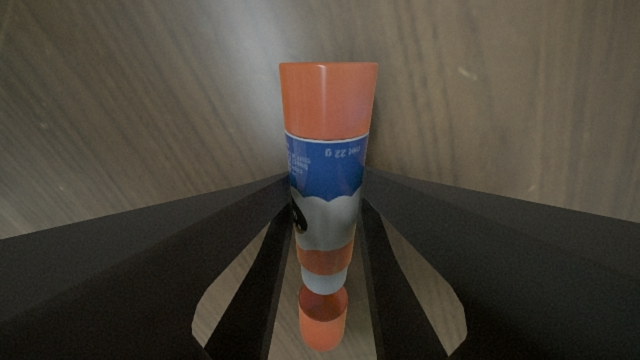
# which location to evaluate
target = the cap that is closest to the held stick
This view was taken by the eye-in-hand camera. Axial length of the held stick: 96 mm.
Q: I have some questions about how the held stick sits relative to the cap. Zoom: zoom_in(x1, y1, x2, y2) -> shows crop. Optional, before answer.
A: zoom_in(220, 90, 490, 360)
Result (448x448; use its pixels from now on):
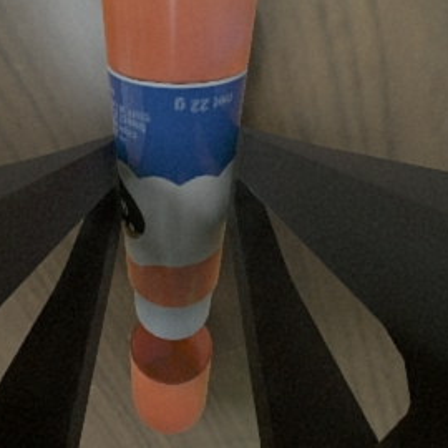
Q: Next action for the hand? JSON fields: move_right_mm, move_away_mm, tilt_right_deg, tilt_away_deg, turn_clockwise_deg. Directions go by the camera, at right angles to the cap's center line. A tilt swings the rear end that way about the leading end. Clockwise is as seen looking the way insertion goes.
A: {"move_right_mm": -0.1, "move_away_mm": -3.4, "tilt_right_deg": 0, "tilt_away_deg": 11, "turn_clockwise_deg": 0}
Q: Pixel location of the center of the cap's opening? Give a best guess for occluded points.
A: (170,341)
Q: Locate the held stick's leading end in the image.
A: (172,301)
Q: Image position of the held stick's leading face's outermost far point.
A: (173,269)
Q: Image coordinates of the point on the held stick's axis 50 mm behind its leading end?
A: (174,179)
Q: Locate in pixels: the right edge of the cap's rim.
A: (209,343)
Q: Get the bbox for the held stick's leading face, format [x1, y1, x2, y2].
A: [135, 269, 209, 340]
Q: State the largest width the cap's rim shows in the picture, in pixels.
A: 77 px
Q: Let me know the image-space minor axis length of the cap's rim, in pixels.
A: 71 px
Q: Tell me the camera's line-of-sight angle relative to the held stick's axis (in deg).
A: 32.1 degrees
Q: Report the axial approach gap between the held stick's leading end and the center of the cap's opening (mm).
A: 13.9 mm
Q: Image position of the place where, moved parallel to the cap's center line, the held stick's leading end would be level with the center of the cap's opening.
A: (171,332)
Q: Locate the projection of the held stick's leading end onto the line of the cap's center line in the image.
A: (171,310)
